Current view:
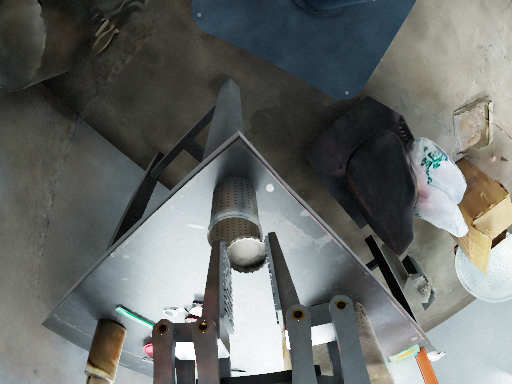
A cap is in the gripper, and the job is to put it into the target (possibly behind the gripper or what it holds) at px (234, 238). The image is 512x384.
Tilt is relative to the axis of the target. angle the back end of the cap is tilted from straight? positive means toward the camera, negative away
+8.4°

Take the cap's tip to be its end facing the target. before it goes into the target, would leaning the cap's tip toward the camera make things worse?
no

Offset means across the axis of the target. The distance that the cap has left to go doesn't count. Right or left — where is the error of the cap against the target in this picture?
Right

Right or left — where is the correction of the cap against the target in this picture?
Left

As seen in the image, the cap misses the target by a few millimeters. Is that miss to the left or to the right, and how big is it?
To the right, 7.5 mm
